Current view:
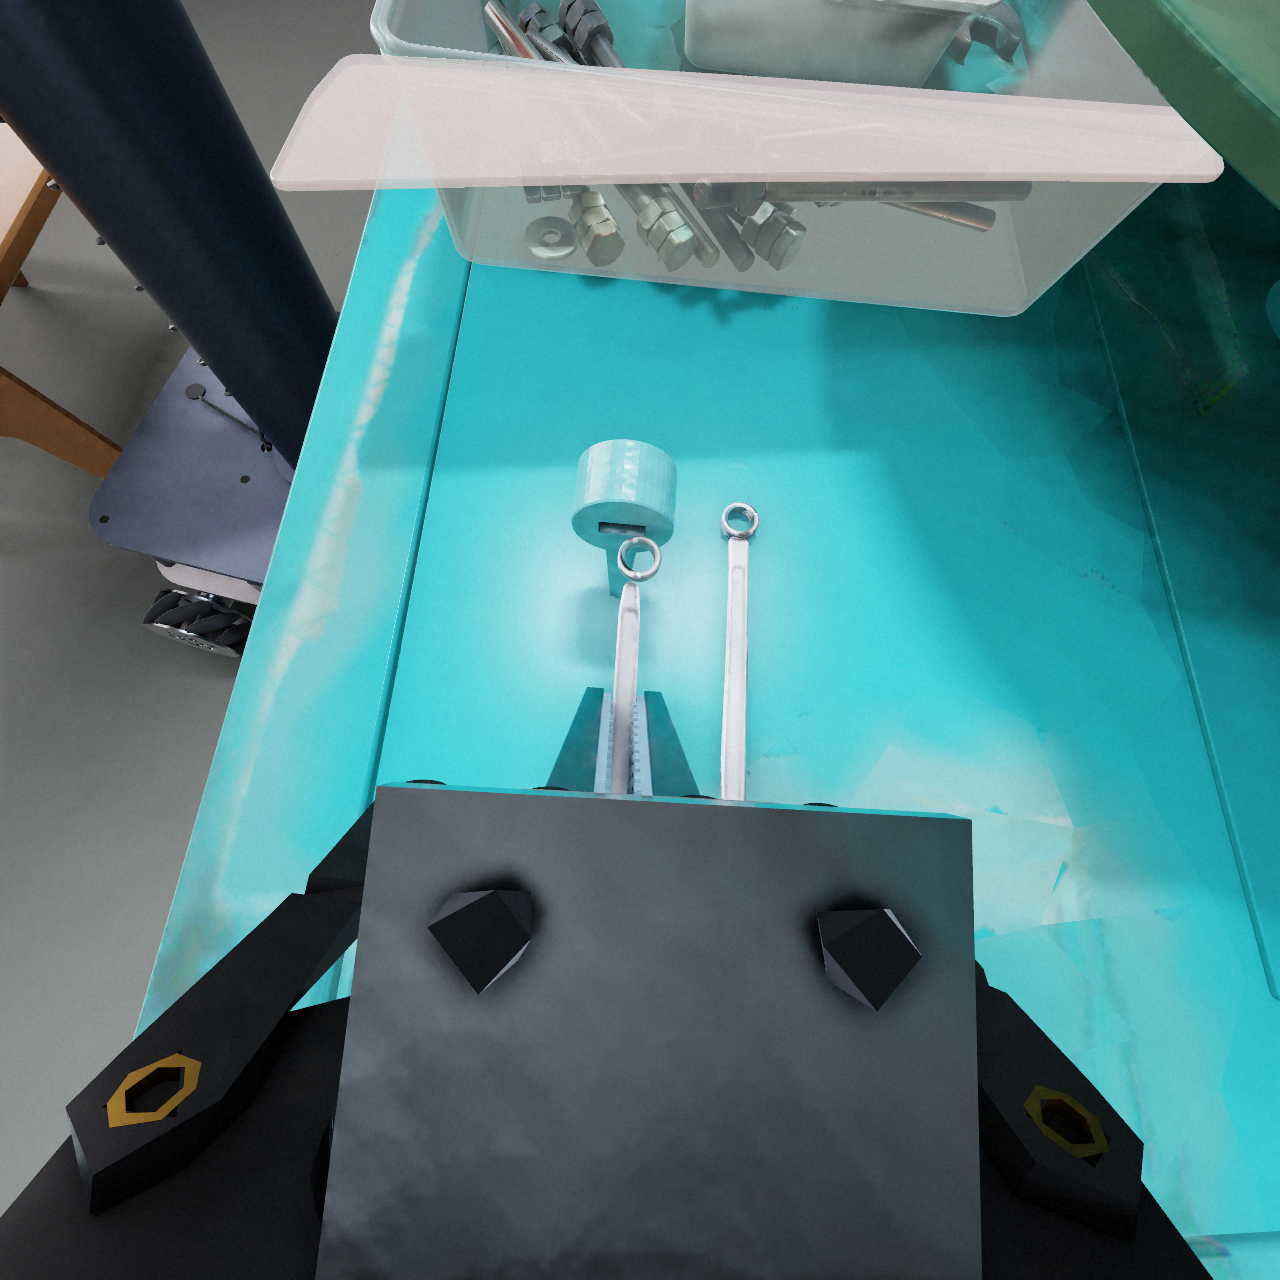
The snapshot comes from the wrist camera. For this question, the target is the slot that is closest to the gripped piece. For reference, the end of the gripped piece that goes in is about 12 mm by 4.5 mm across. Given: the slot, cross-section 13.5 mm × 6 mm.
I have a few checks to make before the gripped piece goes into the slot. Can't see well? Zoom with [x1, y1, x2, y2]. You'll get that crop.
[540, 480, 760, 700]
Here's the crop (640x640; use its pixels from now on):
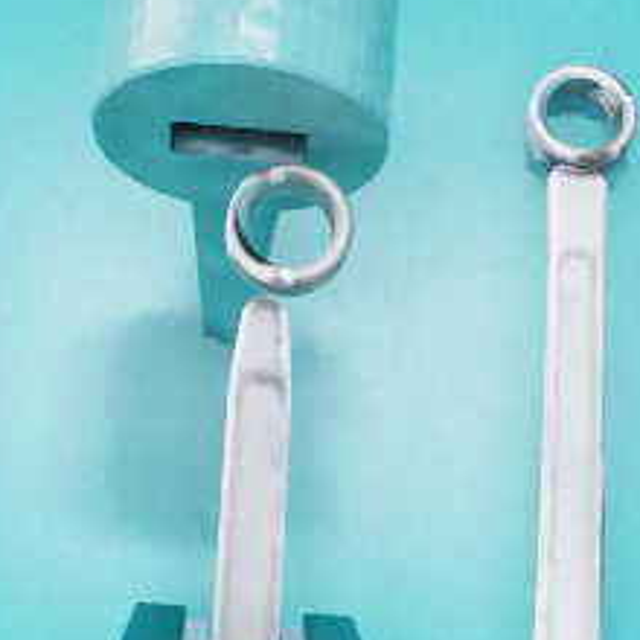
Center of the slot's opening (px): (239, 143)
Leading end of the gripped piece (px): (293, 169)
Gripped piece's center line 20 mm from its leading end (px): (280, 371)
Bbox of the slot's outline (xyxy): [169, 120, 311, 165]
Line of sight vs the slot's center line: 61°
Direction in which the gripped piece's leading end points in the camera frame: [0.06, -0.98, 0.19]
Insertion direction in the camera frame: [0.07, -0.94, 0.32]
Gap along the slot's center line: 2.4 mm
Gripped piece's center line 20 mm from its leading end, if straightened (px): (277, 361)
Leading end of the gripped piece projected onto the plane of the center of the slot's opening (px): (294, 147)
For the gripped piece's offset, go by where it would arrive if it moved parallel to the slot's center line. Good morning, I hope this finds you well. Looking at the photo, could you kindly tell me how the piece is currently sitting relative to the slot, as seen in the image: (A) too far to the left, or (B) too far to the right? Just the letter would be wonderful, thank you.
B
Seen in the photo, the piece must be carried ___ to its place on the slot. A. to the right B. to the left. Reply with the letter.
B
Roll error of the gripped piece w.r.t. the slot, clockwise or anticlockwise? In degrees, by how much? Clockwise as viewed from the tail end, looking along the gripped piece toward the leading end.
1° clockwise
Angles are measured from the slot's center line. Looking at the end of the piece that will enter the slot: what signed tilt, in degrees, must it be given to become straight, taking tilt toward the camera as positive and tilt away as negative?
-8°
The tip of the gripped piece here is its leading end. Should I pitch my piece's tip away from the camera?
Yes.
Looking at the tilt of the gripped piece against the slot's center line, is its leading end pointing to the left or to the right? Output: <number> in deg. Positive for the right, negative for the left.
-1
